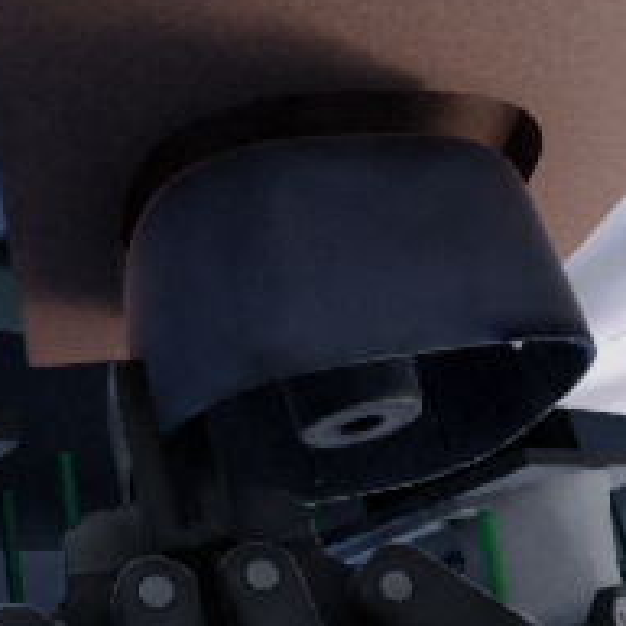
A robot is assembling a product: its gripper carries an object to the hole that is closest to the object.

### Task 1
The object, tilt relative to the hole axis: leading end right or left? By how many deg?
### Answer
1° left
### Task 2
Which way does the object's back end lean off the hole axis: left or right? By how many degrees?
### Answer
1° right
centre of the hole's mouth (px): (327, 224)
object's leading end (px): (313, 245)
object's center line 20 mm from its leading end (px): (336, 330)
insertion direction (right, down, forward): [-0.20, -0.87, 0.45]
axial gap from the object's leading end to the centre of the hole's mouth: 4.1 mm
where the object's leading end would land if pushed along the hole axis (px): (309, 228)
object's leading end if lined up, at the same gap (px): (331, 240)
